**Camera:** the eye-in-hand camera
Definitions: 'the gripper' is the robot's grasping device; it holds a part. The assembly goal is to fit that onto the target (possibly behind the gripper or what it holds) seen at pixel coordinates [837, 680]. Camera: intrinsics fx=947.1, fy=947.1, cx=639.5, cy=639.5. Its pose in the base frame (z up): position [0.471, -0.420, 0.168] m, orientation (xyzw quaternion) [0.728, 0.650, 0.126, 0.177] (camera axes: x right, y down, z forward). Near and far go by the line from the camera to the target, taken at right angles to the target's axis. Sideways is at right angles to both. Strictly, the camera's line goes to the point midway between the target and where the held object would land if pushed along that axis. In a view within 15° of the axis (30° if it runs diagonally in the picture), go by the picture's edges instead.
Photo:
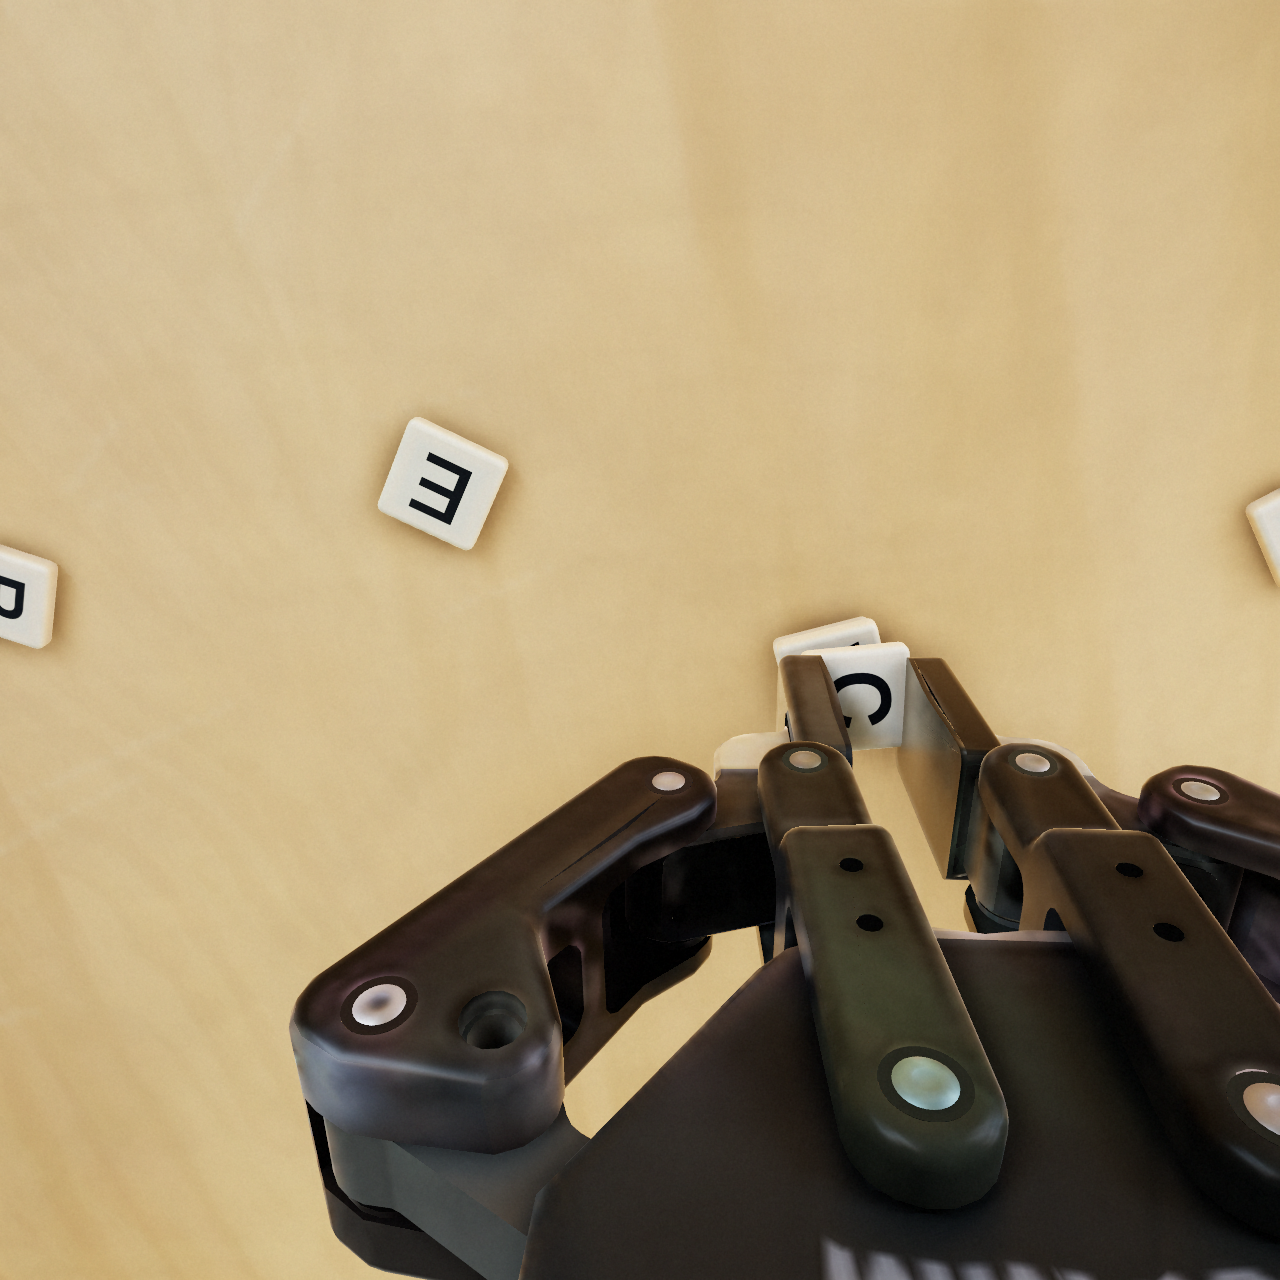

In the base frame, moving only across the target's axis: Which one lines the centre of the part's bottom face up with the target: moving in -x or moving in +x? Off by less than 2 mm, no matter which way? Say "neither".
neither
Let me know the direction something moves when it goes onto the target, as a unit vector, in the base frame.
[0.00, 0.00, -1.00]
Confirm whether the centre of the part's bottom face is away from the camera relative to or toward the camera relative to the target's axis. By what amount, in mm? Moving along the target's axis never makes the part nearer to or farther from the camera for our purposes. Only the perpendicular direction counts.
0.3 mm toward
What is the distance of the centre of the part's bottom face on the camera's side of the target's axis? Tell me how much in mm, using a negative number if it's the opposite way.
0.3
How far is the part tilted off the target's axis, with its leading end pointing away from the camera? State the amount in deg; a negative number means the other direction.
9
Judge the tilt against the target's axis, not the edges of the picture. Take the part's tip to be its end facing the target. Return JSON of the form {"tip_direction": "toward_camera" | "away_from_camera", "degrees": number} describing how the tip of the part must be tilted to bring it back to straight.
{"tip_direction": "toward_camera", "degrees": 9}
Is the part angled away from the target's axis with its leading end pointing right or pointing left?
Left
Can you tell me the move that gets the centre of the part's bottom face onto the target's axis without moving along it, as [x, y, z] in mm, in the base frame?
[0.8, -2.0, 0.0]
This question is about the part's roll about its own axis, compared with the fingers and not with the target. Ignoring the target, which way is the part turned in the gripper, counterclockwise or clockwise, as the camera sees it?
It's turned counterclockwise in the gripper.
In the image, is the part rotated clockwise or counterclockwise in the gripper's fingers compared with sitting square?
counterclockwise
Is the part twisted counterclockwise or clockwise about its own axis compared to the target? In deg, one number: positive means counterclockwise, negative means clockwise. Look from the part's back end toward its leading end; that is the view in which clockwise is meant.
-10
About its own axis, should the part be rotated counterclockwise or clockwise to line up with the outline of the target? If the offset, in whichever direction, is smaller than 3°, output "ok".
Counterclockwise
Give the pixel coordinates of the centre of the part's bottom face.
x=854, y=694
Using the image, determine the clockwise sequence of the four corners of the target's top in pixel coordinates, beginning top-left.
x=776, y=649, x=877, y=623, x=896, y=710, x=799, y=733
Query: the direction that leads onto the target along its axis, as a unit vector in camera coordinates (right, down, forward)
[0.05, -0.42, 0.91]
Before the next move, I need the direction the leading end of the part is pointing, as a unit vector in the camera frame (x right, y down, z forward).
[0.05, -0.26, 0.96]
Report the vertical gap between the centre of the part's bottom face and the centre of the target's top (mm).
7.6
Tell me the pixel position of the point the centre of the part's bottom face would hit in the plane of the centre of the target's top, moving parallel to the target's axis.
x=848, y=675
